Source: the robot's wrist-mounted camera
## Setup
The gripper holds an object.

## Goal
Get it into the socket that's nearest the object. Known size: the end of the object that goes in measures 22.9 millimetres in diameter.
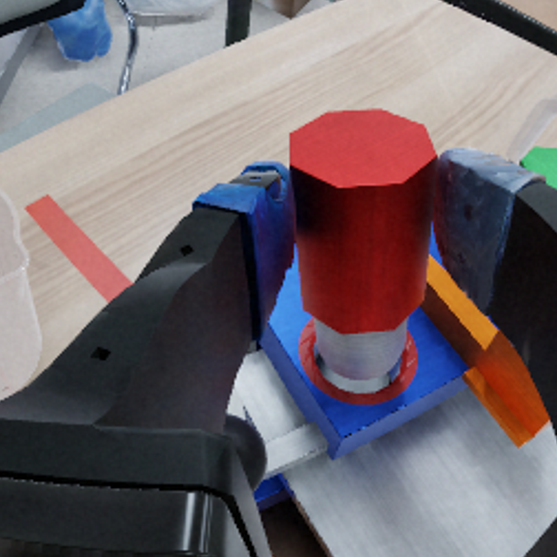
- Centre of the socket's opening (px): (359, 351)
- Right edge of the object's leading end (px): (399, 357)
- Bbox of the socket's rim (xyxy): [312, 313, 405, 392]
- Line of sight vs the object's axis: 38.3°
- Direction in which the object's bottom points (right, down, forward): [0.03, 0.85, 0.53]
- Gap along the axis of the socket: 5.0 mm
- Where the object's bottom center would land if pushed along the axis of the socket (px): (357, 359)
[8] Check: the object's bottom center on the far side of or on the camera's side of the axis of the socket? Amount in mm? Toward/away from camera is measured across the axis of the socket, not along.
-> 2.6 mm to the camera's side
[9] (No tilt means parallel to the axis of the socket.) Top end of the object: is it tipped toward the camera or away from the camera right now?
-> away
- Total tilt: 12.2°
